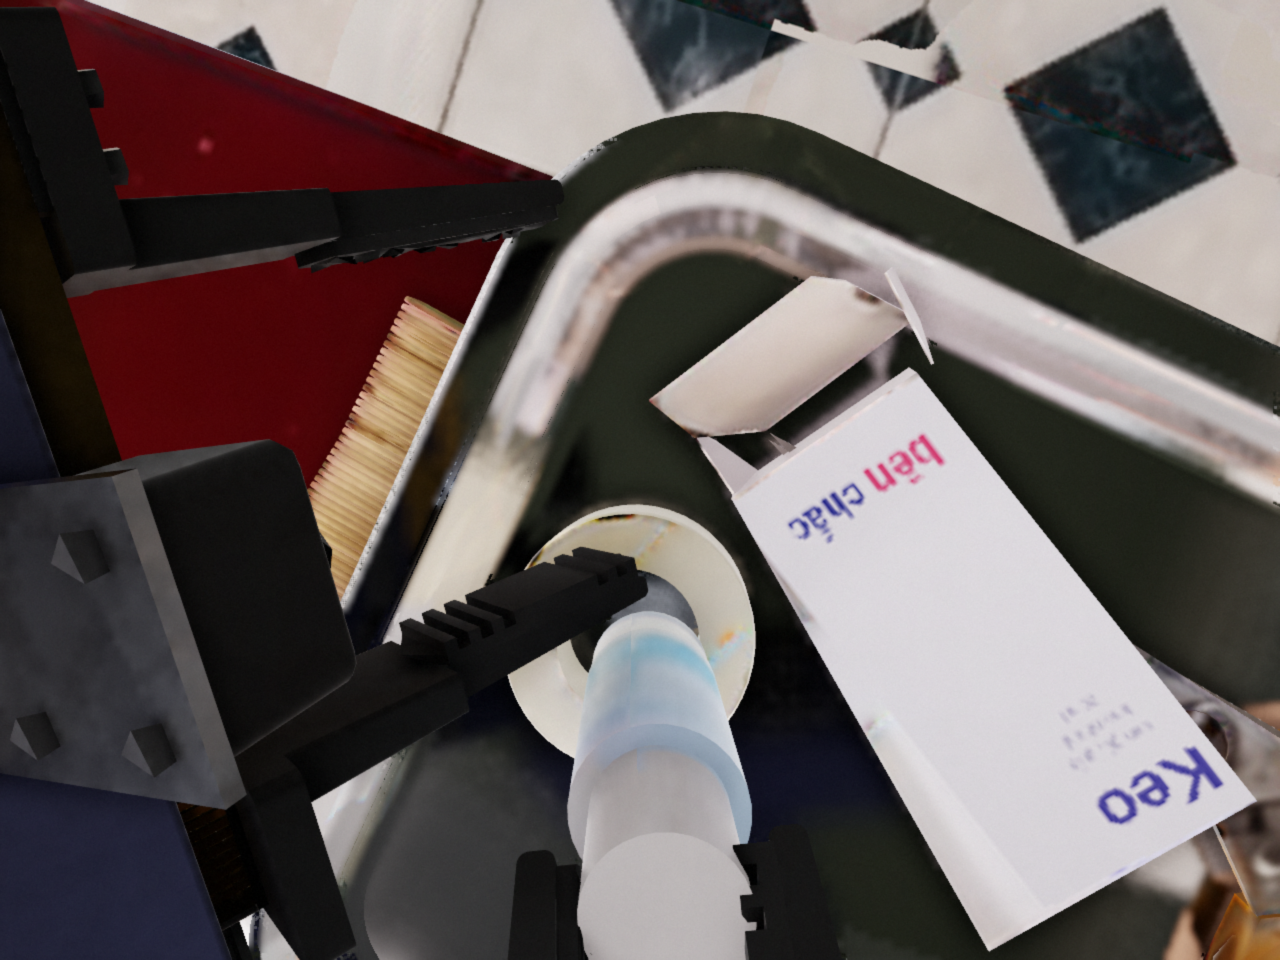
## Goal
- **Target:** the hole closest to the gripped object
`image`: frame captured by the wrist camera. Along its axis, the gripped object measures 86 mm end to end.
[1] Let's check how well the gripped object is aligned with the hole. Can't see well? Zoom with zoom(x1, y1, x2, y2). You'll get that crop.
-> zoom(470, 490, 850, 870)
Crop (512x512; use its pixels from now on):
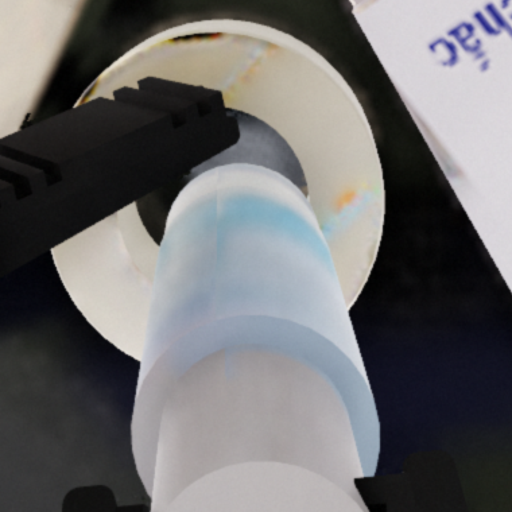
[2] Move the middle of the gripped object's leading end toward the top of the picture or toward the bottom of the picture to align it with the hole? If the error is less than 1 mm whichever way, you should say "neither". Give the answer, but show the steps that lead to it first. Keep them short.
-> Leading end at x=242, y=239, hole at x=212, y=206
Gap along the axis ≈ 2.7 mm
Pushed straight in, it lands at x=243, y=234
Its miss has a component of 28.4 px toward the bottom of the picture
Scale that way ≈ 7.16 px/mm
Offset = 28.4 / 7.16 = 4.0 mm
Final answer: Up
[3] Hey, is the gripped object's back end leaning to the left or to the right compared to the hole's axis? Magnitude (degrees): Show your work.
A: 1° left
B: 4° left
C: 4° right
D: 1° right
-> Leading end at x=242, y=239
50 mm back along its center line: x=251, y=379
If it were straight, that would be at x=217, y=374
The difference has a component of 33.8 px to the right
At about 10.34 px/mm, that's 33.8 / 10.34 = 3.3 mm
Its back end leans asin(3.3 / 50) = 4° that way, so its leading end points to the left
Final answer: C
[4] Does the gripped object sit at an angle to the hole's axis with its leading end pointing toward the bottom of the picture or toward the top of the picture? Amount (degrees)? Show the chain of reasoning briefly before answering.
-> Leading end at x=242, y=239
50 mm back along its center line: x=251, y=379
If it were straight, that would be at x=217, y=374
The difference has a component of 5.3 px toward the bottom of the picture
At about 10.14 px/mm, that's 5.3 / 10.14 = 0.5 mm
Its back end leans asin(0.5 / 50) = 1° that way, so its leading end points toward the top of the picture
Final answer: Up, 1°
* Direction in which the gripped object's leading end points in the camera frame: [-0.01, -0.07, 1.00]
